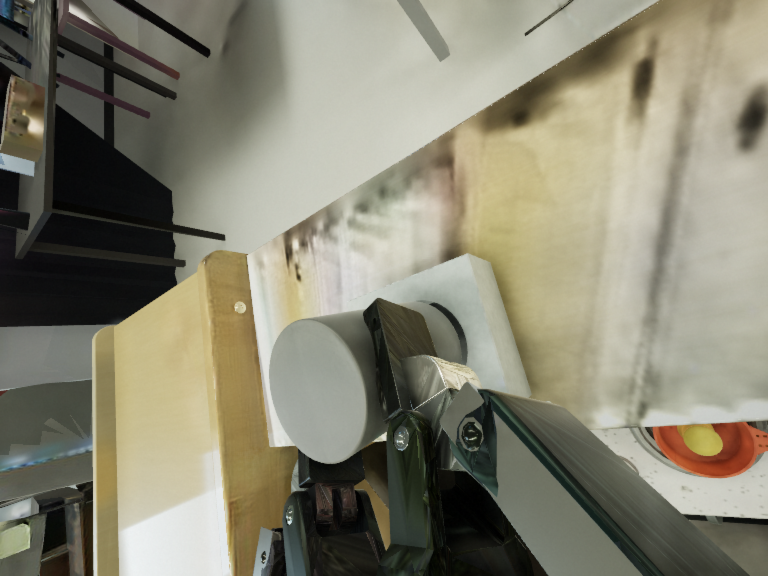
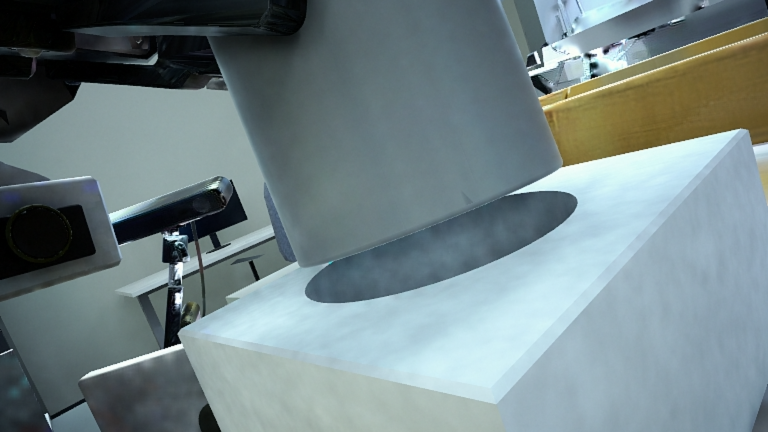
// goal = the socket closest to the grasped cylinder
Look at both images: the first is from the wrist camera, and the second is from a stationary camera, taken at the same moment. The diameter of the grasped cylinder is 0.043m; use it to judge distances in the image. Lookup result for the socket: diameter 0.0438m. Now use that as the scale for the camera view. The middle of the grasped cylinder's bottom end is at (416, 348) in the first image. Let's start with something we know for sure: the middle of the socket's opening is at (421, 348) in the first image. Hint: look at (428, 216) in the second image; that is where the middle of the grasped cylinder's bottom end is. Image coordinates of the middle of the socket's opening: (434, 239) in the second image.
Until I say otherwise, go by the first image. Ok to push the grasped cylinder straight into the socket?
No. Swing the grasped cylinder's tail end 6° toward the top of the picture and 3° toward the viewer, pivoting on its leading end. Then guide it straight in.
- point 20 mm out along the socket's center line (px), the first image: (397, 352)
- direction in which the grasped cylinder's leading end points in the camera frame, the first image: [0.59, -0.05, 0.80]
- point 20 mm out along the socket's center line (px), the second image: (391, 119)
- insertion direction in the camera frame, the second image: [0.34, 0.93, 0.14]
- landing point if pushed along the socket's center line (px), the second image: (436, 238)
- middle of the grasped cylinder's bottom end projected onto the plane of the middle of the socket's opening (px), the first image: (420, 348)
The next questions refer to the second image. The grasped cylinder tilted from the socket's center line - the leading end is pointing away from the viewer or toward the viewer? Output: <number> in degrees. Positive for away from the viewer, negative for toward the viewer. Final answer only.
-7
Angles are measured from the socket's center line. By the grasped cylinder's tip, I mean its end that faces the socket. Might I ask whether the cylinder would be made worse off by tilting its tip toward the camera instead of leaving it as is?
Yes
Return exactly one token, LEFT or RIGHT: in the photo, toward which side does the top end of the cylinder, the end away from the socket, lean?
LEFT
